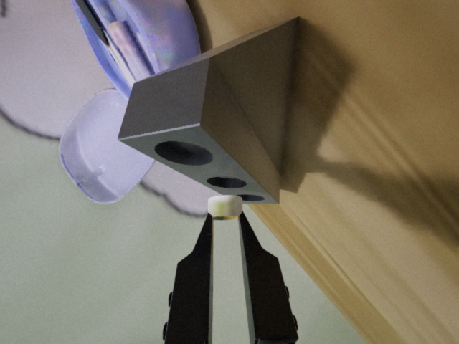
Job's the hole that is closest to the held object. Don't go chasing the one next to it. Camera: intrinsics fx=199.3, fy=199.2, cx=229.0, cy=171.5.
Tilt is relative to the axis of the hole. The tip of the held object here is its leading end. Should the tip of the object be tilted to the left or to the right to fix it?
The tip should be tilted to the right.
